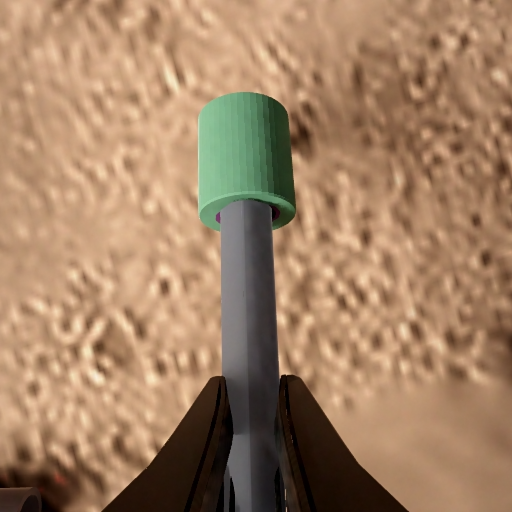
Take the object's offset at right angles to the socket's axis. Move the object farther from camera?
Yes
